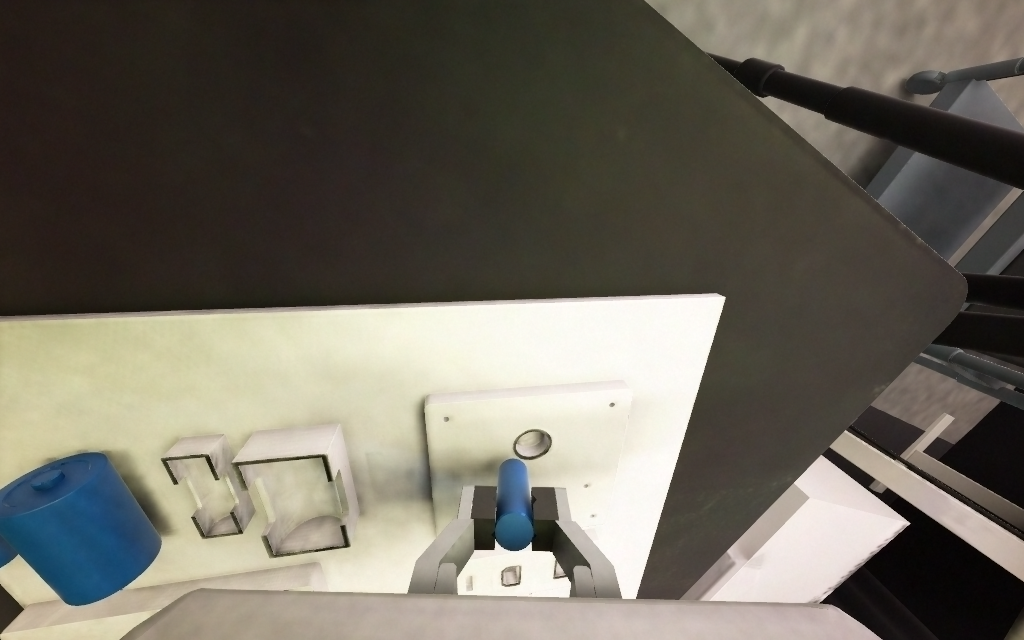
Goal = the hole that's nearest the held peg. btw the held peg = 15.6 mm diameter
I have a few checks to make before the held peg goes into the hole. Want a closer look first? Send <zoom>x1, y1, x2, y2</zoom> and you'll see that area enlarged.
<zoom>390, 370, 620, 600</zoom>
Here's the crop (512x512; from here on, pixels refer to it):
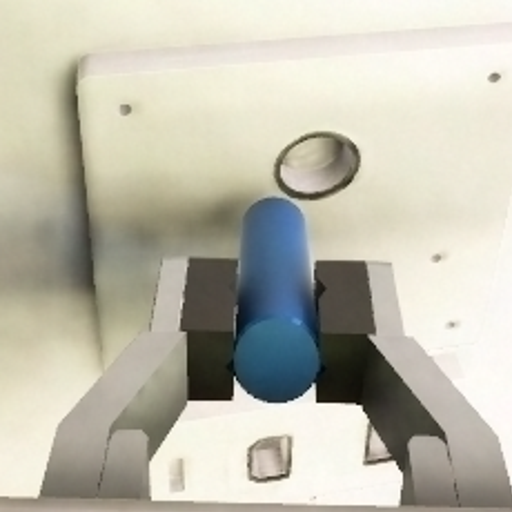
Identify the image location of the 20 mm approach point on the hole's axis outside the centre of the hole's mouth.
(336, 231)
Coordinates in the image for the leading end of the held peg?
(273, 228)
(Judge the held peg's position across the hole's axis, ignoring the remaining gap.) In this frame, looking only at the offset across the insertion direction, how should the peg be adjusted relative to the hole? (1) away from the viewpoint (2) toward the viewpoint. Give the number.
2
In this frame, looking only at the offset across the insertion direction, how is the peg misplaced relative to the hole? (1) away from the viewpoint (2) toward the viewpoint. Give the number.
1
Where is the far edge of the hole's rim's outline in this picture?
(323, 193)
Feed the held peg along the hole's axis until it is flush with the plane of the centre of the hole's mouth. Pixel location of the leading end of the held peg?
(266, 193)
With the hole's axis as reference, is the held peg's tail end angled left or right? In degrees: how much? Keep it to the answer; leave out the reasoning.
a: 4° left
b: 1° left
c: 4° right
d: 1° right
a
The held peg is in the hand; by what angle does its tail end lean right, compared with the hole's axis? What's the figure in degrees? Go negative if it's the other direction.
-4
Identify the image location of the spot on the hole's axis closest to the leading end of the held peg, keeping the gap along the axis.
(327, 200)
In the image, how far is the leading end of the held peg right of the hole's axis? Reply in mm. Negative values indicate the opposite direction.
-13.9
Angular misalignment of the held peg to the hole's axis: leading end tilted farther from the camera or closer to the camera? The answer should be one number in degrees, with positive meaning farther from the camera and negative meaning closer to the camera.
25
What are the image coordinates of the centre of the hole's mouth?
(316, 166)
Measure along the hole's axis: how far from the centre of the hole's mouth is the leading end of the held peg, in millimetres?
11.0 mm
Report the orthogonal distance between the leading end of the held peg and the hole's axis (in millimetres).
14.5 mm
